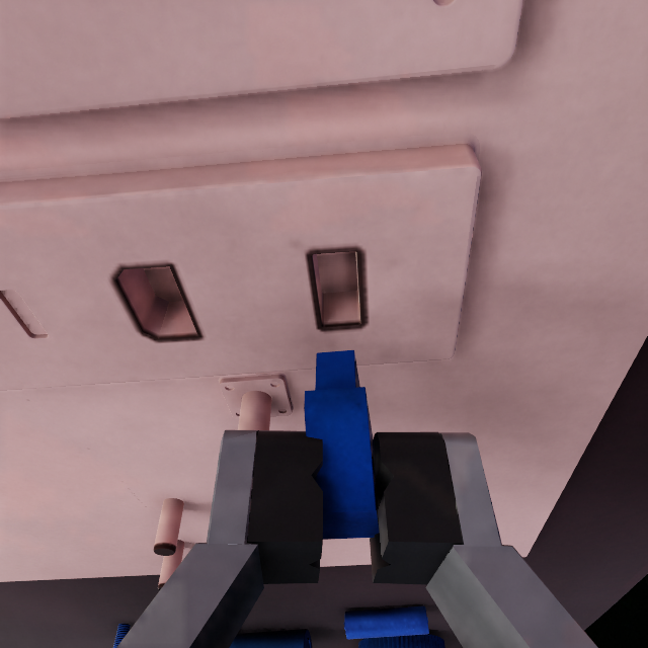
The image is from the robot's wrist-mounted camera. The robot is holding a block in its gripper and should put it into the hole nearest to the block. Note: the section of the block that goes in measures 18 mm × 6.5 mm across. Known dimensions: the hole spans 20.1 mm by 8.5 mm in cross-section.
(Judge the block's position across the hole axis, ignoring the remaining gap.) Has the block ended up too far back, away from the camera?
Yes

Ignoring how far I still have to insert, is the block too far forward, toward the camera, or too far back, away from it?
It's too far back.

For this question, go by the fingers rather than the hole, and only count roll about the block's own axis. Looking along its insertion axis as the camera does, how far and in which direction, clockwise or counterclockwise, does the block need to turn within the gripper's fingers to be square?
It needs to turn 11° clockwise in the fingers.

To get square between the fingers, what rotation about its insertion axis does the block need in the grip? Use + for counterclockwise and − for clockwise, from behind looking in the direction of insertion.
-11°

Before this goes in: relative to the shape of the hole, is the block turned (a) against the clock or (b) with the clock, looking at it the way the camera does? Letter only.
a
